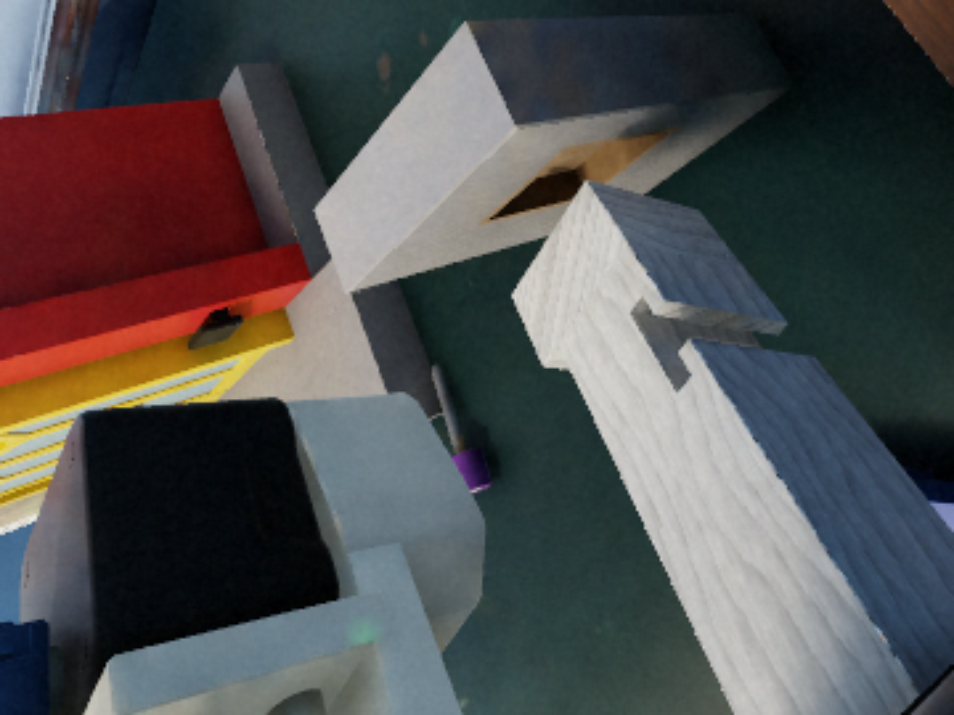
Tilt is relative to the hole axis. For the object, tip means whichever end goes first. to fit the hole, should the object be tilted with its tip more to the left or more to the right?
right
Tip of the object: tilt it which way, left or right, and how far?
4° to the right
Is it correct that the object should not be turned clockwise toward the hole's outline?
Yes
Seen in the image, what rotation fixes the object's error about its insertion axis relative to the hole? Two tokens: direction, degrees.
anticlockwise 8
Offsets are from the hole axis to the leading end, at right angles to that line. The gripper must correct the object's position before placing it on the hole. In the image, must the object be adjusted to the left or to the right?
To the right
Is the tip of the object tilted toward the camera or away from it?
away
